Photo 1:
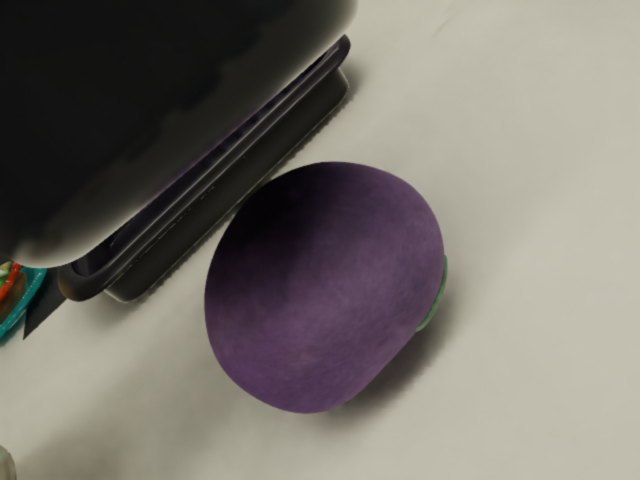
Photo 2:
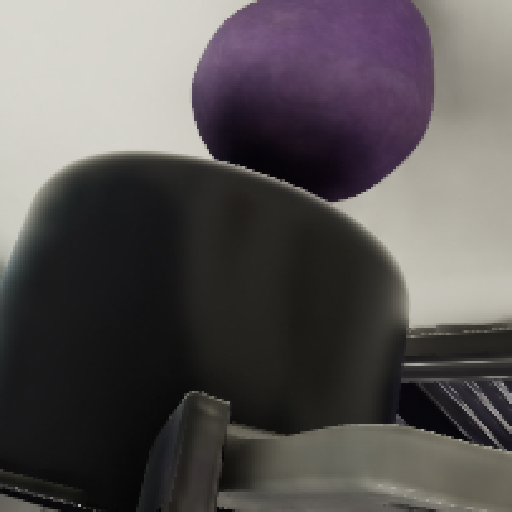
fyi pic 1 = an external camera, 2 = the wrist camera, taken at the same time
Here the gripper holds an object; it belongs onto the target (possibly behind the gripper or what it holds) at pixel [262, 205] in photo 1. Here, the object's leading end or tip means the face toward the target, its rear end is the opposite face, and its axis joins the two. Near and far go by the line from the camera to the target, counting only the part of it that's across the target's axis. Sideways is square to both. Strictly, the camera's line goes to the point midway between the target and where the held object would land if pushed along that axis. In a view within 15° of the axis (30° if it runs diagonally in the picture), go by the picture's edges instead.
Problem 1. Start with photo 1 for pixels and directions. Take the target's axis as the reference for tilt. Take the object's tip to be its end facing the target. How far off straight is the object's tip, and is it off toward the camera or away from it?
16°, toward the camera
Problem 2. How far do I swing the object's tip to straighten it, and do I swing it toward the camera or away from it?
16°, away from the camera
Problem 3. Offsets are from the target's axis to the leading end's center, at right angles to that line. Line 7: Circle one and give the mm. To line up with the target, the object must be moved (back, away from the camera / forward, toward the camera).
Forward, toward the camera, 3.4 mm
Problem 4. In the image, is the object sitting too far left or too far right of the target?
Right
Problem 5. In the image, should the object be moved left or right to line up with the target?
Left
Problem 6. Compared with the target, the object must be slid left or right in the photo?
Left
